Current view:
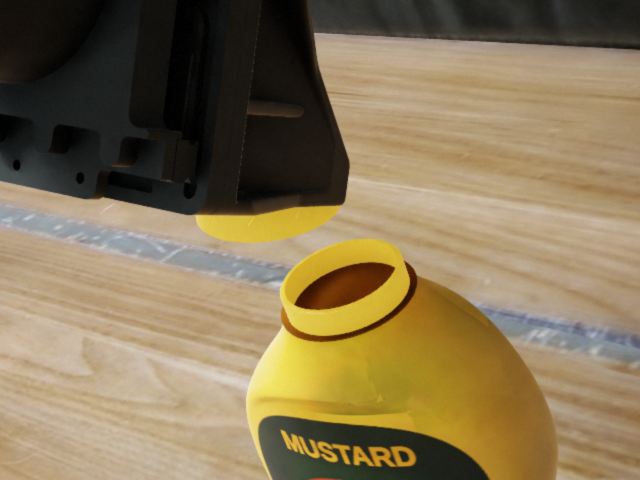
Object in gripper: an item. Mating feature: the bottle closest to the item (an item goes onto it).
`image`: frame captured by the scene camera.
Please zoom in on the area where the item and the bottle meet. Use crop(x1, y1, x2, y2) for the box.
crop(180, 50, 520, 390)
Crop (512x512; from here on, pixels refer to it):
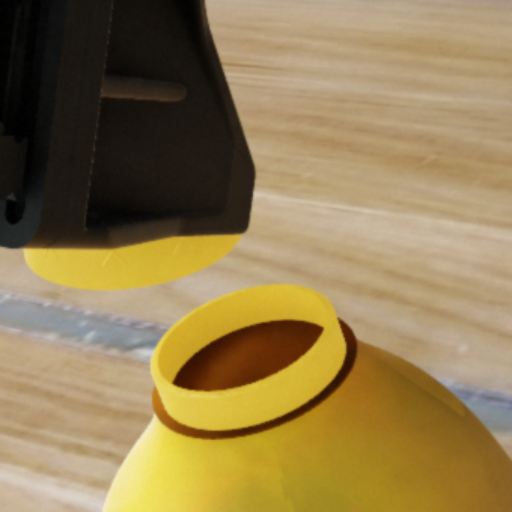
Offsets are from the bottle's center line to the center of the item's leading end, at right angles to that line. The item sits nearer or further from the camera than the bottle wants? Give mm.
Further, 8.9 mm.
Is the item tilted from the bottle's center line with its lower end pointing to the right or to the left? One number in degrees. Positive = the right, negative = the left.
-11
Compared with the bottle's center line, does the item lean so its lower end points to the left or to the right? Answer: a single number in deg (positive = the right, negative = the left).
-11
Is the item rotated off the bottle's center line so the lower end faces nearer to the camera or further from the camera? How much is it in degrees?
Nearer, 1°
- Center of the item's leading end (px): [133, 239]
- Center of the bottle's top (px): [241, 337]
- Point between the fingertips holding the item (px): [151, 180]
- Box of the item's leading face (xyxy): [25, 192, 243, 290]
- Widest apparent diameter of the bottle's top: 195 px
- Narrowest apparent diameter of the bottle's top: 98 px
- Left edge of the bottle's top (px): [149, 372]
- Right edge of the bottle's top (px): [333, 302]
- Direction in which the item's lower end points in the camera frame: [0.12, 0.89, 0.45]
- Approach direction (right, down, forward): [0.31, 0.82, 0.48]
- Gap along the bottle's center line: 22.5 mm
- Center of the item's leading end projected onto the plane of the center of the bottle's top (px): [172, 338]
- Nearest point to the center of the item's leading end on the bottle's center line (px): [204, 236]
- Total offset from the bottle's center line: 15.0 mm
